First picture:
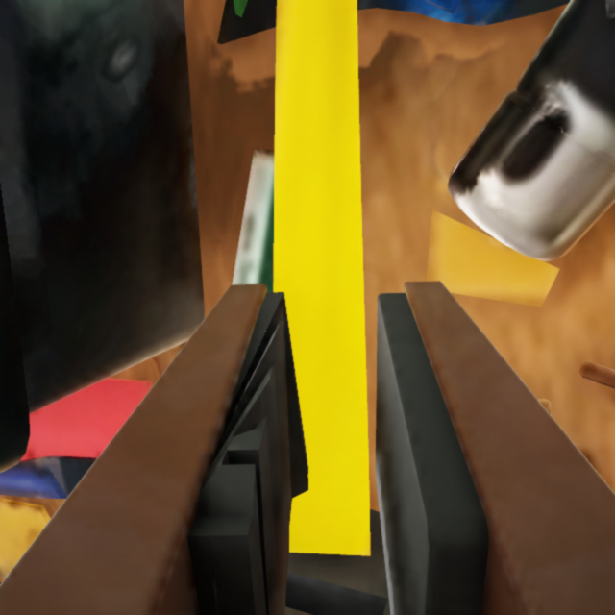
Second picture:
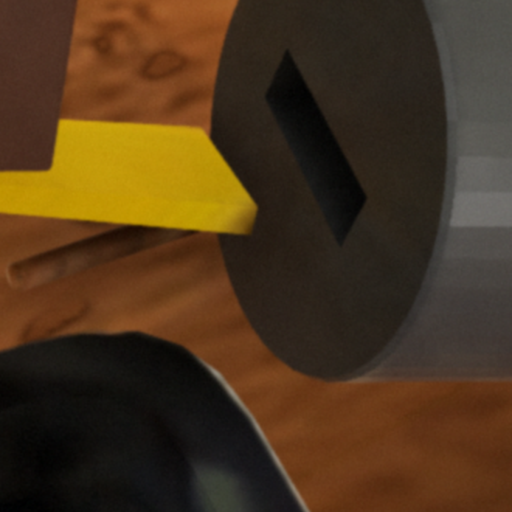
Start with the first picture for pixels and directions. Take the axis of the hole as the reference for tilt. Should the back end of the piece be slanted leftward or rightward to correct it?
It should be slanted leftward.
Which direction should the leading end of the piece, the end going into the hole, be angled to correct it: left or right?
right
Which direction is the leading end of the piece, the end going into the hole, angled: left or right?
left
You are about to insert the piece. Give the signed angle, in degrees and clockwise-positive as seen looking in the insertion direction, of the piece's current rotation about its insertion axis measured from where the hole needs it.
-18°
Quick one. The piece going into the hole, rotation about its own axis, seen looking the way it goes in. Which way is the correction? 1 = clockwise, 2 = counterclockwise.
1
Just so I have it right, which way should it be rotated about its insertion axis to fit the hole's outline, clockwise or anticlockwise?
Clockwise
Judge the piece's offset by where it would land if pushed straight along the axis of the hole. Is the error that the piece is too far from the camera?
Yes
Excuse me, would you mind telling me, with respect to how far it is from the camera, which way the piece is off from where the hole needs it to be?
Too far from the camera
